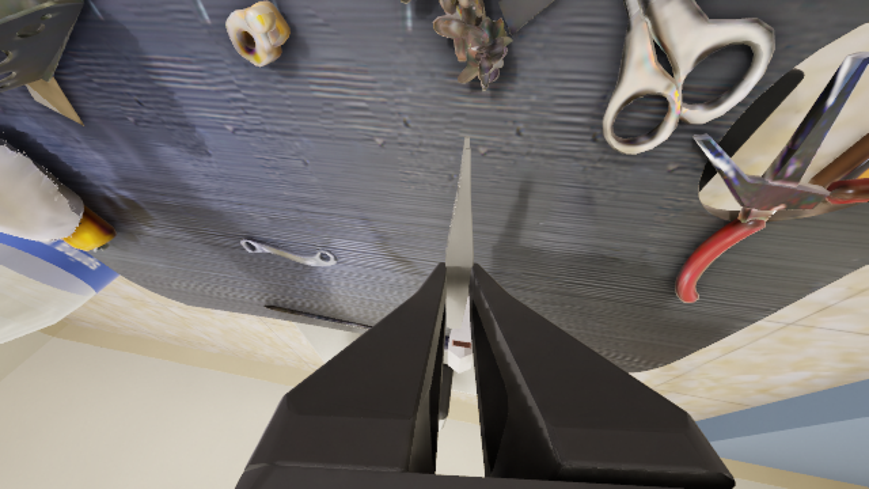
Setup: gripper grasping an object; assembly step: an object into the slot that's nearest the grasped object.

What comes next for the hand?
Tilt the object's rear end 5° farther from the camera, pivoting on its leading end. Twist it 7° clockwise, as seen from its rear end. Shift the object 4.9 mm right and 2.8 mm closer to the camera. Then slide it straight in.
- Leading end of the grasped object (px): (454, 327)
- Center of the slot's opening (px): (461, 344)
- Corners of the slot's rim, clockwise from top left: (453, 340), (469, 342), (469, 347), (452, 345)
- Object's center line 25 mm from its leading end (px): (455, 308)
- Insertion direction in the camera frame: [0.04, 0.69, 0.72]
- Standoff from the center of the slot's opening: 16.1 mm
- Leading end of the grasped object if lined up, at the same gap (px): (462, 332)
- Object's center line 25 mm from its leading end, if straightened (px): (455, 304)
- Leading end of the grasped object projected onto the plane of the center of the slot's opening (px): (453, 338)
